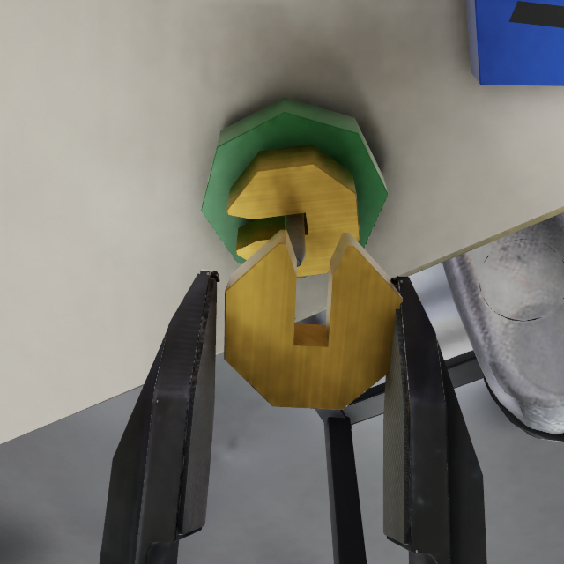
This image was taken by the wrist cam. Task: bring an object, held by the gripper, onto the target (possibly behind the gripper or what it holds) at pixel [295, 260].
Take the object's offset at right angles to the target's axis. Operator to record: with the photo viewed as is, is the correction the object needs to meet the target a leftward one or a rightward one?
Leftward

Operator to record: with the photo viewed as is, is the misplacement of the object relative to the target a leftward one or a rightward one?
Rightward

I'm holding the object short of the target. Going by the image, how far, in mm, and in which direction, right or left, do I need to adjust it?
3.1 mm, left

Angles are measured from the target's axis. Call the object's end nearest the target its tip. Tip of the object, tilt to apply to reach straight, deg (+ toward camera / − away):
19°

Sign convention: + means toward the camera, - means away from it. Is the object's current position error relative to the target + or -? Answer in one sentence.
The error is +.

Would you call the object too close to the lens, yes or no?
Yes

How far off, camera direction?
2.5 mm too close to the camera.
